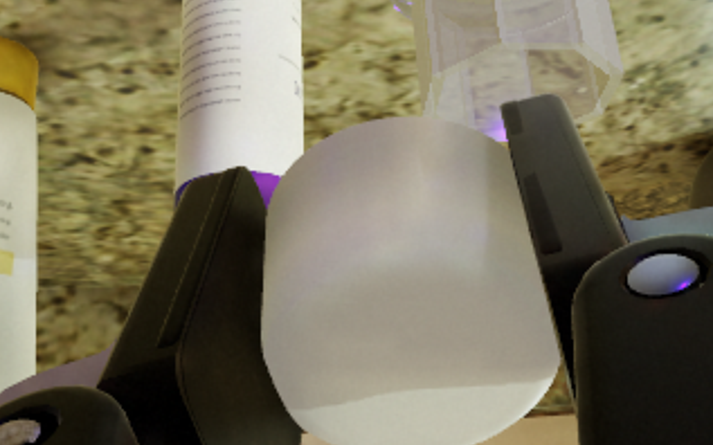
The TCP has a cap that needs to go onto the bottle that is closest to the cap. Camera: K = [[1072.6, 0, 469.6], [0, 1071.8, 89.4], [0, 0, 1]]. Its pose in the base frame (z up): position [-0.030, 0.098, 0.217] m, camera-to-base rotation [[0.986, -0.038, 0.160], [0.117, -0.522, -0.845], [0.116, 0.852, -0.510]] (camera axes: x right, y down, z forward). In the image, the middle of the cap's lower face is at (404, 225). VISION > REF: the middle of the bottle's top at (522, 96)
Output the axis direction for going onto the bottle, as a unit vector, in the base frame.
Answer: [0.00, 0.00, -1.00]
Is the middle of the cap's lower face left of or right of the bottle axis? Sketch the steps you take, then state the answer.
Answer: Leading end at (404, 225), bottle at (522, 96)
Gap along the axis ≈ 14.1 mm
Pushed straight on, it lands at (393, 106)
Its miss has a component of 129.4 px left
Scale that way ≈ 9.1 px/mm
Offset = 129.4 / 9.1 = 14.2 mm
Final answer: Left
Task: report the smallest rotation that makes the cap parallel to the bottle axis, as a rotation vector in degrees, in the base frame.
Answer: [24, 3, 0]
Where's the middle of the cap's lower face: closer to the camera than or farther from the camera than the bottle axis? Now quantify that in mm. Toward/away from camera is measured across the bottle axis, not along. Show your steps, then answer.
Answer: Leading end at (404, 225), bottle at (522, 96)
Gap along the axis ≈ 14.1 mm
Pushed straight on, it lands at (393, 106)
Its miss has a component of 5.6 px closer to the camera
Scale that way ≈ 4.57 px/mm
Offset = 5.6 / 4.57 = 1.2 mm
Final answer: Closer, 1.2 mm
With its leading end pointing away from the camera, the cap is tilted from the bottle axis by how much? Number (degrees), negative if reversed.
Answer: 24
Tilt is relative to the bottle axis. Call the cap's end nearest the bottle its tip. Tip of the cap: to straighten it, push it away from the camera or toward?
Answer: Toward
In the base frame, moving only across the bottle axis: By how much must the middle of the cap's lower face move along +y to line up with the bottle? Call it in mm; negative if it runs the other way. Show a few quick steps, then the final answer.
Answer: Move right ≈ 14.2 mm, along [0.99, 0.17, 0.00]
Move farther from the camera ≈ 1.2 mm, along [0.17, -0.99, 0.00]
y: 14.2 × 0.17 + 1.2 × -0.99 = 1.2 mm
Final answer: 1.2
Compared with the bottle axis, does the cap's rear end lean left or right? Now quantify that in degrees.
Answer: Right, 1°
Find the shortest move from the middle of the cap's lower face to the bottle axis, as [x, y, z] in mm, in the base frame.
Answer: [14.2, 1.2, 0.0]
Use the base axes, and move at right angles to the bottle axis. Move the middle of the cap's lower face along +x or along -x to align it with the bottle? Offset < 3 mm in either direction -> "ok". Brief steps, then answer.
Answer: Move right ≈ 14.2 mm, along [0.99, 0.17, 0.00]
Move farther from the camera ≈ 1.2 mm, along [0.17, -0.99, 0.00]
x: 14.2 × 0.99 + 1.2 × 0.17 = 14.3 mm
Final answer: +x
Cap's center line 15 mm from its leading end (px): (412, 334)
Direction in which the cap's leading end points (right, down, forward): [-0.10, -0.56, 0.82]
